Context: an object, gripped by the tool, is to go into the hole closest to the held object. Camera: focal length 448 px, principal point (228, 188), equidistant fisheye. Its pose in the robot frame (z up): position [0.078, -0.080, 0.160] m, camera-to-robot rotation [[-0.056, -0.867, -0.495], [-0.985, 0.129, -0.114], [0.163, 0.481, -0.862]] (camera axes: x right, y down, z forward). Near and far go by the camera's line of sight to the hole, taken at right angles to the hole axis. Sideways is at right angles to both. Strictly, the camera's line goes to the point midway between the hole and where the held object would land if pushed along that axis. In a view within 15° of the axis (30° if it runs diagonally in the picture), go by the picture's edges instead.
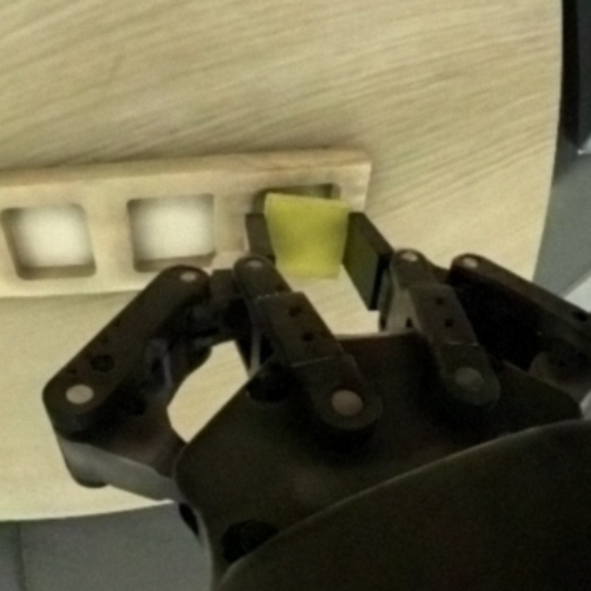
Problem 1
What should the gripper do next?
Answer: Swing the object's rear end 17 deg away from the viewer, pivoting on its leading end. Twist it 8 deg anticlockwise, as seen from its rear end. Shift the object 2.3 mm away from the viewer. Then slide it straight in.
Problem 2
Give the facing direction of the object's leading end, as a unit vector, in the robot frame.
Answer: [-0.29, -0.09, -0.95]
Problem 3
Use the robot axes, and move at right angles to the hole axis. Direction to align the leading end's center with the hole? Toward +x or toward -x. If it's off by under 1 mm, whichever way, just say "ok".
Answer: -x
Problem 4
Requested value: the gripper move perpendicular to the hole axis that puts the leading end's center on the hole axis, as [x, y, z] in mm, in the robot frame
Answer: [-1.9, -1.4, 0.0]
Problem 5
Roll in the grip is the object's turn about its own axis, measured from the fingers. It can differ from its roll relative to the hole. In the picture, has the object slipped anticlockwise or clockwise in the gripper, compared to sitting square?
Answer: clockwise
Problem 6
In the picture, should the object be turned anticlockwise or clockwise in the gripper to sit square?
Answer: anticlockwise
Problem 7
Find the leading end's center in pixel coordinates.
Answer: (300, 232)
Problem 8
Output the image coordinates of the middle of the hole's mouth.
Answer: (297, 224)
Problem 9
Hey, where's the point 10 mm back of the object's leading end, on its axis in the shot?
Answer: (305, 240)
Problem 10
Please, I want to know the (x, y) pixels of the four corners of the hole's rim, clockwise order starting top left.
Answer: (256, 188), (342, 182), (331, 254), (253, 263)
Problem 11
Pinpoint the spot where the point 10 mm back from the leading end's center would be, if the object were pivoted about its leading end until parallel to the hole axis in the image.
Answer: (308, 247)
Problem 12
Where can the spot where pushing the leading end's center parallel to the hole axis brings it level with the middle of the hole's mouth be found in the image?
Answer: (294, 220)
